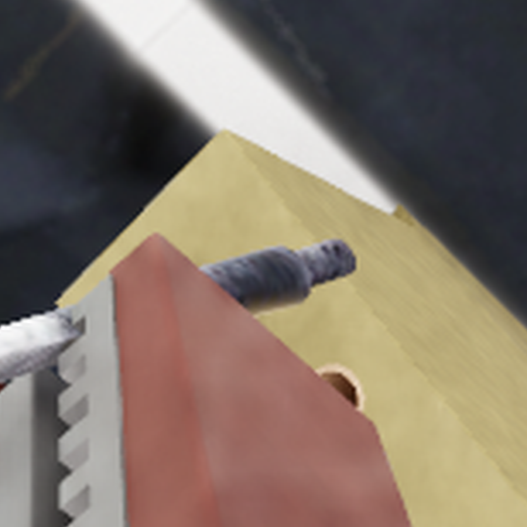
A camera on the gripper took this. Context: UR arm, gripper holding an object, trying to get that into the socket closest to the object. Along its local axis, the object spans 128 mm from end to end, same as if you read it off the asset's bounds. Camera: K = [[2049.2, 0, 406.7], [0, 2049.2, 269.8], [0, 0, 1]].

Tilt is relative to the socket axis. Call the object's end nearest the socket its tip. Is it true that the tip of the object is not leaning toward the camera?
Yes

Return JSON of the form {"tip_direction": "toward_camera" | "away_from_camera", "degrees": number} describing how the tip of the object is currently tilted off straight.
{"tip_direction": "away_from_camera", "degrees": 11}

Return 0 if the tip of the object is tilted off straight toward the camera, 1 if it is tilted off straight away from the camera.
1

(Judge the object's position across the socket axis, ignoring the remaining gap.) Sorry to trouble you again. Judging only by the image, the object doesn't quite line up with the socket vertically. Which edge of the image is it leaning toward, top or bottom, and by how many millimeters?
Top, 10.8 mm

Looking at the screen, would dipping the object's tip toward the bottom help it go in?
Yes
